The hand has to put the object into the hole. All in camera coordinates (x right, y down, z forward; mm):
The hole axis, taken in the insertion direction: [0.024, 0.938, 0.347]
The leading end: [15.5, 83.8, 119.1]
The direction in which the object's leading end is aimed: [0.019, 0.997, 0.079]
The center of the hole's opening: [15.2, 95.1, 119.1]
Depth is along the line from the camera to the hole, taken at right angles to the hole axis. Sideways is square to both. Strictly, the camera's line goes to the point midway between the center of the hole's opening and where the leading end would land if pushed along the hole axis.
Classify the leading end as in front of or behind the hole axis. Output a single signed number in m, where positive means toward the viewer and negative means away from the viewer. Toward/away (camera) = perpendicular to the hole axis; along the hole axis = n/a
-0.0040
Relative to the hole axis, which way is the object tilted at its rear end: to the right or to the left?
Left
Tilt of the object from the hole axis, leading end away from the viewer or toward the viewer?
Toward
